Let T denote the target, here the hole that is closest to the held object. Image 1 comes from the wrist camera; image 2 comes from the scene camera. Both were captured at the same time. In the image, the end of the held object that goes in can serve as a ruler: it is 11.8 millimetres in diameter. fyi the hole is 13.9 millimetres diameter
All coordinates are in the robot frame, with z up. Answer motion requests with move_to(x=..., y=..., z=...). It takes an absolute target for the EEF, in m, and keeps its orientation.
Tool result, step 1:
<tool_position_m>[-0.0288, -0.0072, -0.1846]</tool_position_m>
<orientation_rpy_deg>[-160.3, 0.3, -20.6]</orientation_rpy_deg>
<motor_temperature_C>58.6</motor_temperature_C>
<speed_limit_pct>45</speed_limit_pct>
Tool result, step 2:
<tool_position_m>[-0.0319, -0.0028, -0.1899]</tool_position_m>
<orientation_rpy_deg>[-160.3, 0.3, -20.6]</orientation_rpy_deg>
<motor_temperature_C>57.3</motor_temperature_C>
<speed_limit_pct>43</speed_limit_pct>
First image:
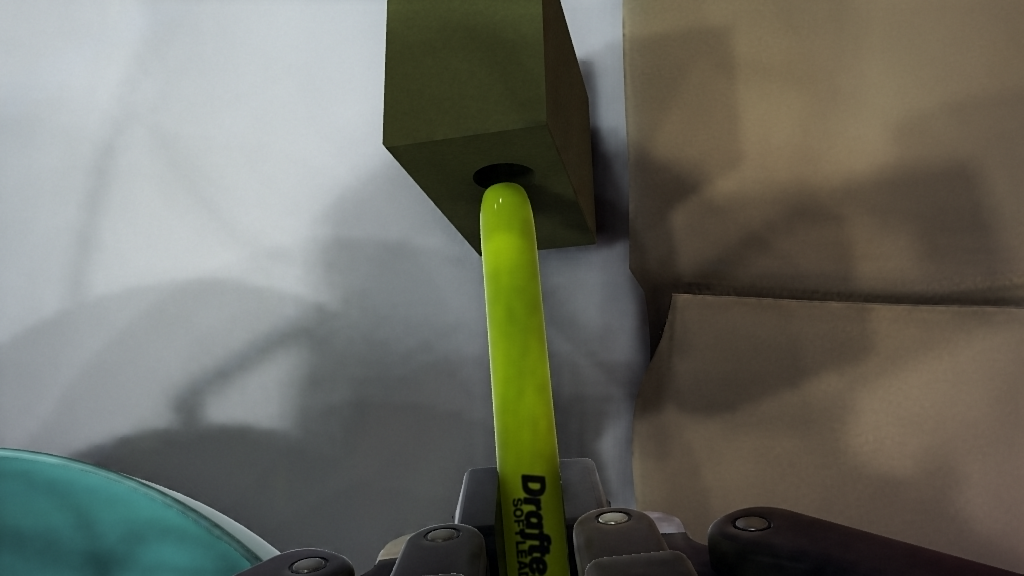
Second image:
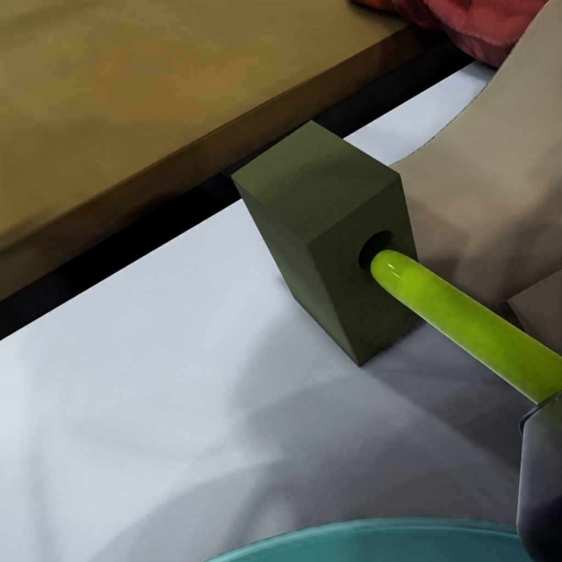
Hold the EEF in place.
move_to(x=-0.0319, y=-0.0028, z=-0.1899)
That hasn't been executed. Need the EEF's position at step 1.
[-0.0288, -0.0072, -0.1846]
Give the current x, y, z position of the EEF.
[-0.0319, -0.0028, -0.1899]
